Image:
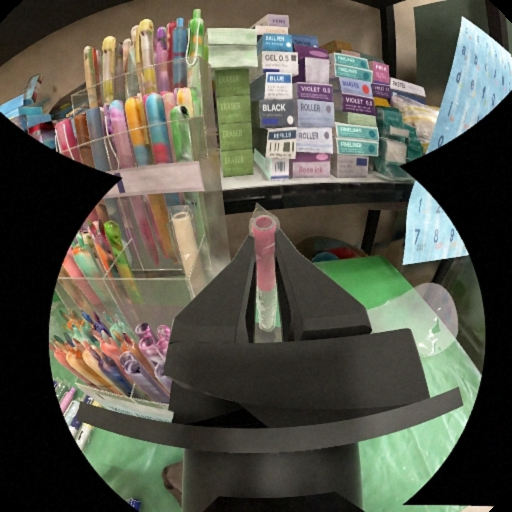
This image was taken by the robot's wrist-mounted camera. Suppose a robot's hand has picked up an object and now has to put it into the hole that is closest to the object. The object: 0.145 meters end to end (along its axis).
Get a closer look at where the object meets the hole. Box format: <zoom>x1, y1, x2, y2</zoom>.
<zoom>210, 250, 310, 350</zoom>
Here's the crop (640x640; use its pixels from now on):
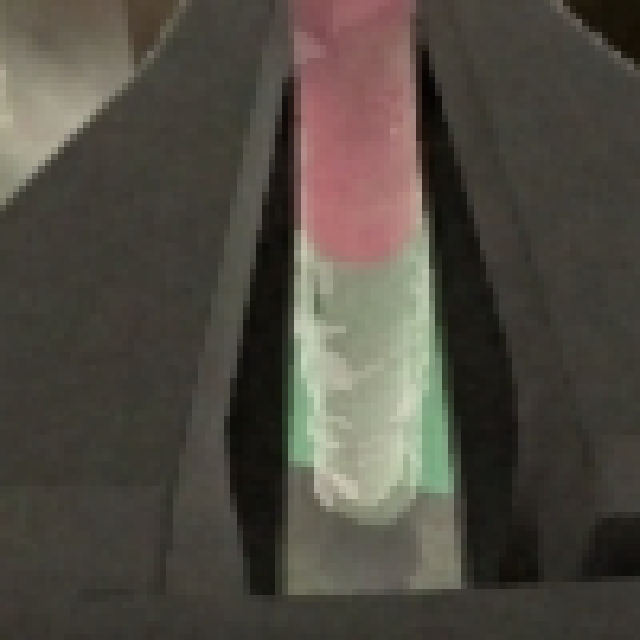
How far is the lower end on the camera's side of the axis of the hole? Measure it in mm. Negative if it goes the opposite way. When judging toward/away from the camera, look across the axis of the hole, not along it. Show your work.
Lower end at [368, 477], hole at [369, 551]
Gap along the axis ≈ 24.2 mm
Pushed straight in, it lands at [369, 565]
Its miss has a component of 14.5 px nearer to the camera
Scale that way ≈ 4.87 px/mm
Offset = 14.5 / 4.87 = 3.0 mm
Answer: 3.0
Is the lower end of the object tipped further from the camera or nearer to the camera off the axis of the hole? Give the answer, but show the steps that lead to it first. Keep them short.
If it were straight, the object would be seen about 38° from end-on
It's seen about 21° from end-on
Its top leans 38 - 21 = 17° nearer to the camera, so its lower end points further from the camera
Answer: further
